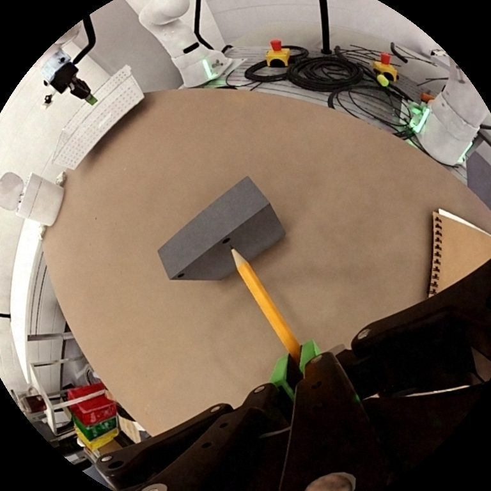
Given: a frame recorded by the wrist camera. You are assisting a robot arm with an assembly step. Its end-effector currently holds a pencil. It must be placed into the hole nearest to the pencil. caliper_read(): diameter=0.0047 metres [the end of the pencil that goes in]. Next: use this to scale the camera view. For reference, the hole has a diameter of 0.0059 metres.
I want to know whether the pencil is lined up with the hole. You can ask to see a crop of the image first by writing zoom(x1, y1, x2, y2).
zoom(190, 220, 290, 320)
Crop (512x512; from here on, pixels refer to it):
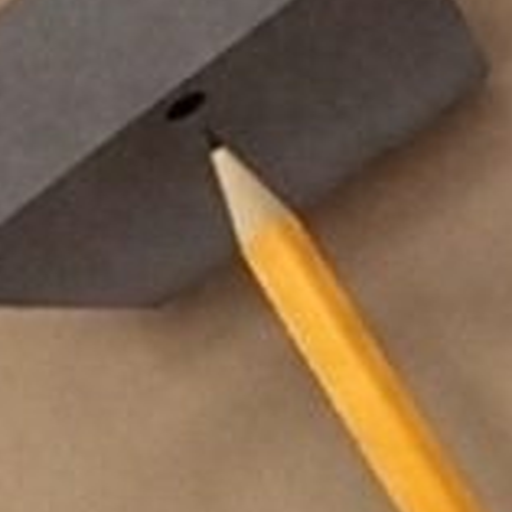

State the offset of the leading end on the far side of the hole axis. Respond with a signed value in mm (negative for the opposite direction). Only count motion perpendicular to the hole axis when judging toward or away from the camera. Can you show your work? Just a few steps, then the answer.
Leading end at (203, 125), hole at (186, 105)
Gap along the axis ≈ 4.8 mm
Pushed straight in, it lands at (184, 94)
Its miss has a component of 10.6 px nearer to the camera
Scale that way ≈ 3.1 px/mm
Offset = 10.6 / 3.1 = 3.4 mm
Answer: -3.4

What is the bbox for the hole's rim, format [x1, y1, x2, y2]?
[165, 91, 206, 120]

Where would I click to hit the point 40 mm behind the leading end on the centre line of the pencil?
(377, 410)

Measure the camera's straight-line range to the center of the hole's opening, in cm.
12.5 cm

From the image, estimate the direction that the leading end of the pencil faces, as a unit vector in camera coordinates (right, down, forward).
[-0.51, -0.80, 0.32]

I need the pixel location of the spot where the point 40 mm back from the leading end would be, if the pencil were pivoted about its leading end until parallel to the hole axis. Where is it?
(380, 409)

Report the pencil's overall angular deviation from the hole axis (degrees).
0°
